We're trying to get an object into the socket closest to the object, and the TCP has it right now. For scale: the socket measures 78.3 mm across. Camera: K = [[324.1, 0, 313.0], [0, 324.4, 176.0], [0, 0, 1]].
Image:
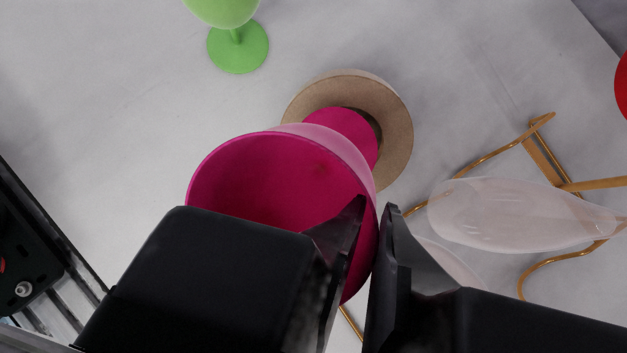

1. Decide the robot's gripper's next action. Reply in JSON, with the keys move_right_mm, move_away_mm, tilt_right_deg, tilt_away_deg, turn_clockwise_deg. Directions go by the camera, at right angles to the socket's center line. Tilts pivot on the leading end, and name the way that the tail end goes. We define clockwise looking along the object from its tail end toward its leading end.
{"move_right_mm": 10.3, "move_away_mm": 12.5, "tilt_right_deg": 8, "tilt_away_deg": 12, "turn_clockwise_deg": 0}

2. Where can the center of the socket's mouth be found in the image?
(344, 144)

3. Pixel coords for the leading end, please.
(334, 150)

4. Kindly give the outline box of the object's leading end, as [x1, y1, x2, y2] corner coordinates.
[293, 106, 377, 190]

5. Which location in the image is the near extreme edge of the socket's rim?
(344, 106)

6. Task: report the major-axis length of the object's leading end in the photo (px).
85 px

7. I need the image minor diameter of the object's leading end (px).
83 px

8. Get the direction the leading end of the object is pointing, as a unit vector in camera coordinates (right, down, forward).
[0.21, -0.28, 0.94]

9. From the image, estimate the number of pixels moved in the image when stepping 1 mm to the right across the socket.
1.0

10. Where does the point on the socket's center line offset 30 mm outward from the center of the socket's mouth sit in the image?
(345, 156)

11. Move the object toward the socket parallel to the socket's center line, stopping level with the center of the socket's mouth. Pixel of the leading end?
(334, 132)

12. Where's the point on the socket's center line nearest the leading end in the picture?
(346, 162)
